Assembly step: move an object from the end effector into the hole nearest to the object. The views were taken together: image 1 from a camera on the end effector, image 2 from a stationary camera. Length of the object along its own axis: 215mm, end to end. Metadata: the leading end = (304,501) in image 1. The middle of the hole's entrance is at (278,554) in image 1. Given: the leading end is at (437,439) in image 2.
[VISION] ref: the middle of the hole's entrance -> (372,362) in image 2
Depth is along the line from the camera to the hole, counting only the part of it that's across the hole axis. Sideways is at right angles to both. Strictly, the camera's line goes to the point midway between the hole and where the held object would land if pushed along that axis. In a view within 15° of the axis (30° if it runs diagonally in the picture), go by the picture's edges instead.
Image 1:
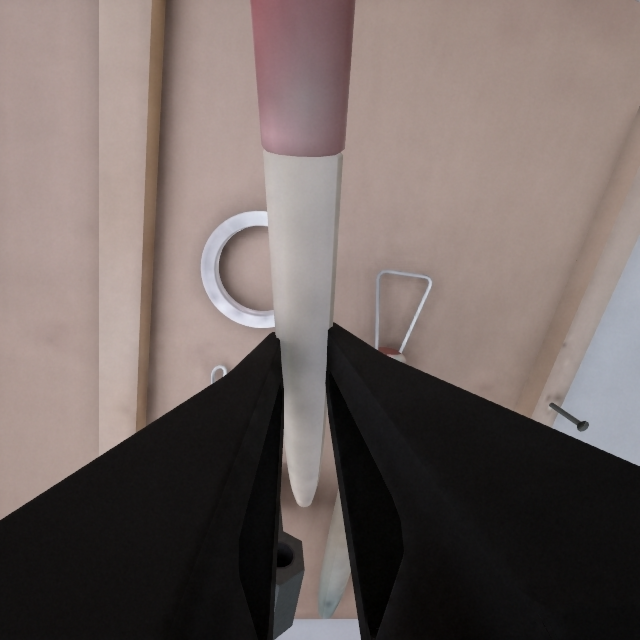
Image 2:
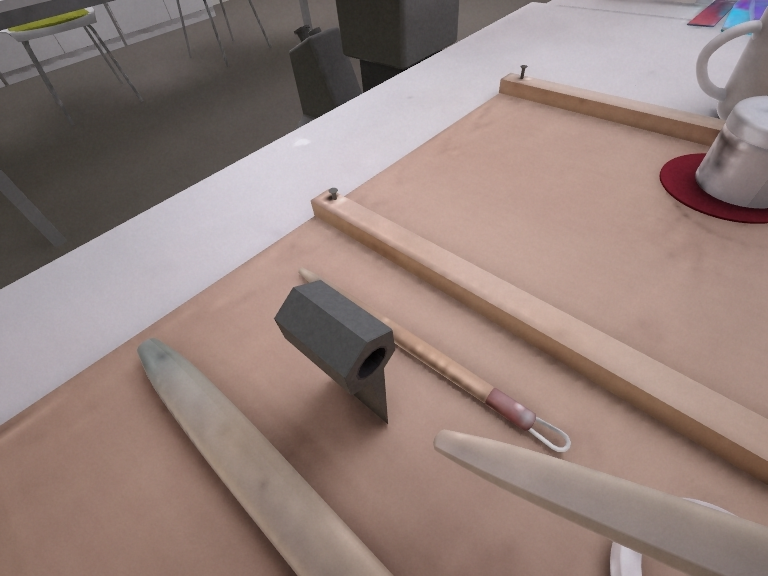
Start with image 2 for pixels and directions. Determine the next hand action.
Tilt the object's back end 16.6° down in the image and 17.8° away from the camera, pivoting on its leading end. Move the object 7 mm up in the image and 3 mm away from the camera. Then slide it straight in.
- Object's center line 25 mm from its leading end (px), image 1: (303,476)
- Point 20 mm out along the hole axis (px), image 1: (284,524)
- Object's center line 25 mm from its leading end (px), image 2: (514,468)
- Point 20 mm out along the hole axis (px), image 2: (414,394)
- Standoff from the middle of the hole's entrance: 35 mm
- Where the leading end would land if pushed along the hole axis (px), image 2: (358,375)
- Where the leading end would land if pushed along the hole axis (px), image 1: (292,556)
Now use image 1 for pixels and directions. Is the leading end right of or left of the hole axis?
Right
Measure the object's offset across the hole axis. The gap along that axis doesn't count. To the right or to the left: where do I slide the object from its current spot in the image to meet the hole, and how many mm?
To the left, 7 mm
